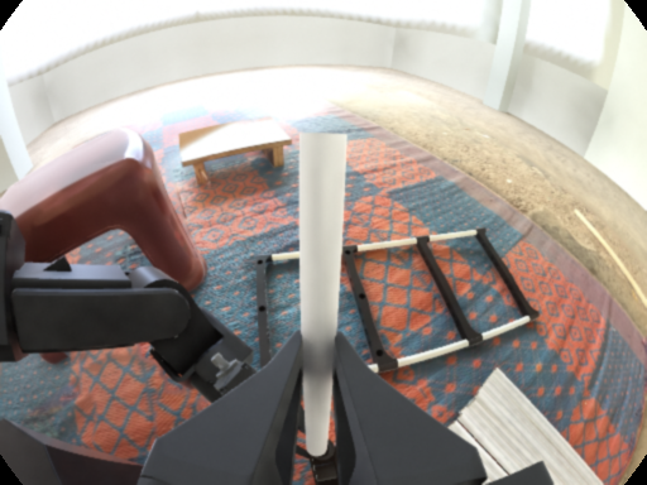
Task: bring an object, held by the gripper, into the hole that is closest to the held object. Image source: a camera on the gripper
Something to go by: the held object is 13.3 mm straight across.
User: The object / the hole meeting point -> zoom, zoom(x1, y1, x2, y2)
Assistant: zoom(250, 355, 380, 485)
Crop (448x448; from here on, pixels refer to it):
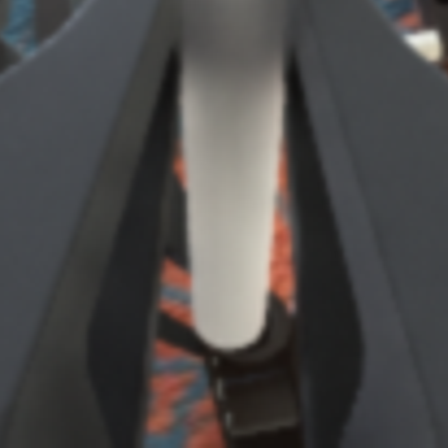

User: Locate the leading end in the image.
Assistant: (229, 319)

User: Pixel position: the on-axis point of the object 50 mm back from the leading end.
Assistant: (231, 192)

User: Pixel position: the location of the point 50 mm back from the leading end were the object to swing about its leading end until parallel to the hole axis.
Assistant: (238, 306)

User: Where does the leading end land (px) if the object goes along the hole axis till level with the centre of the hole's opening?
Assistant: (225, 323)

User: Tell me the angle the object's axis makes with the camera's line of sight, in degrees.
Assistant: 24 degrees

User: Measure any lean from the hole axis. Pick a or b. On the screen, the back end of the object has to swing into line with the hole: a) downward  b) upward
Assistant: a

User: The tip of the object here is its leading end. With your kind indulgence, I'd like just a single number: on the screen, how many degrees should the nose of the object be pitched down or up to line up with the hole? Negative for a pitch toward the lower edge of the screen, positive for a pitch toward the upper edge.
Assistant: +22°

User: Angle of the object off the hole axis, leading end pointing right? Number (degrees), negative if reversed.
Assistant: 1

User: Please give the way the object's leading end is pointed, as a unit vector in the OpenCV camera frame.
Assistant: [-0.02, 0.93, 0.37]

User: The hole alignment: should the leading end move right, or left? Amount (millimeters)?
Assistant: right, 4 mm

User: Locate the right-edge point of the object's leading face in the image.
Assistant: (264, 319)
